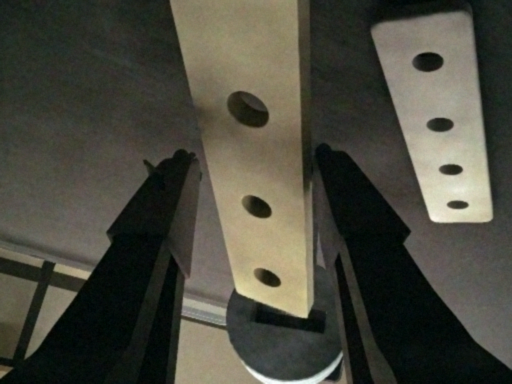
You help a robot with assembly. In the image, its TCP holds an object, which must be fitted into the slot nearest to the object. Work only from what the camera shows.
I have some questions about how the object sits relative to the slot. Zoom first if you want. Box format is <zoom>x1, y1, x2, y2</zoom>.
<zoom>130, 80, 410, 360</zoom>
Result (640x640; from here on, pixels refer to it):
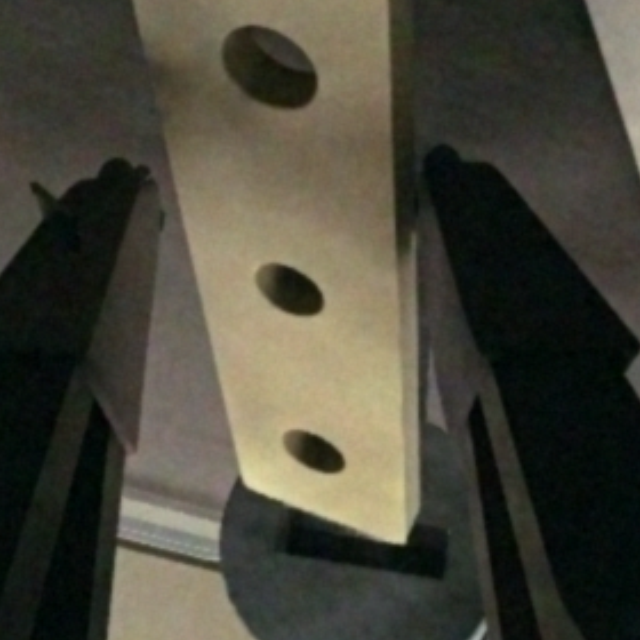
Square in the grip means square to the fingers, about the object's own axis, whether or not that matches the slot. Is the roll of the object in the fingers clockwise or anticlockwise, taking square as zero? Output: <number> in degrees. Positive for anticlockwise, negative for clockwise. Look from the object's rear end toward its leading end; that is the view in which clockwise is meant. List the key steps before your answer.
Across its leading end, its midline runs from (255, 474) to (412, 530)
Square in the fingers, that would run from (247, 506) to (417, 496)
So it's rolled about 25° clockwise
So: -25
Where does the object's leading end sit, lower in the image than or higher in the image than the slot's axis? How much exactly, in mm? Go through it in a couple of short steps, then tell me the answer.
Leading end at (332, 501), slot at (361, 540)
Gap along the axis ≈ 29.0 mm
Pushed straight in, it lands at (340, 544)
Its miss has a component of 4.1 px toward the bottom of the picture
Scale that way ≈ 5.66 px/mm
Offset = 4.1 / 5.66 = 0.7 mm
So: 0.7 mm lower
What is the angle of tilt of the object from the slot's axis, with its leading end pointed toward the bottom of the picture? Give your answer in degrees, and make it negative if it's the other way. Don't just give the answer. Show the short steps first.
Leading end at (332, 501)
50 mm back along its center line: (309, 303)
If it were straight, that would be at (310, 393)
The difference has a component of 95.1 px toward the top of the picture
At about 7.53 px/mm, that's 95.1 / 7.53 = 12.6 mm
Its rear end leans asin(12.6 / 50) = 15° that way, so its leading end points toward the bottom of the picture
So: 15
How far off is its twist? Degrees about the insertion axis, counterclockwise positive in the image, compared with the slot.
-13
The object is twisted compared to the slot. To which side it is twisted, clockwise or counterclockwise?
Clockwise
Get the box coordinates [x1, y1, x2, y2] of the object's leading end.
[246, 458, 419, 547]
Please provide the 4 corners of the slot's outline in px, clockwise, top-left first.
(282, 502), (449, 528), (443, 579), (272, 551)
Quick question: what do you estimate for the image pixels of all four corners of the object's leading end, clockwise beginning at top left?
(263, 458), (419, 512), (404, 547), (246, 490)
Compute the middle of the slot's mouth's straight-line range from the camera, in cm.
23.2 cm
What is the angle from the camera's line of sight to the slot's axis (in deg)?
13
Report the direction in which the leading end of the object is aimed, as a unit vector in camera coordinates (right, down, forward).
[0.08, 0.65, 0.76]
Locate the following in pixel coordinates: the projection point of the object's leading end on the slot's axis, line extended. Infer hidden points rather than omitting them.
(355, 496)
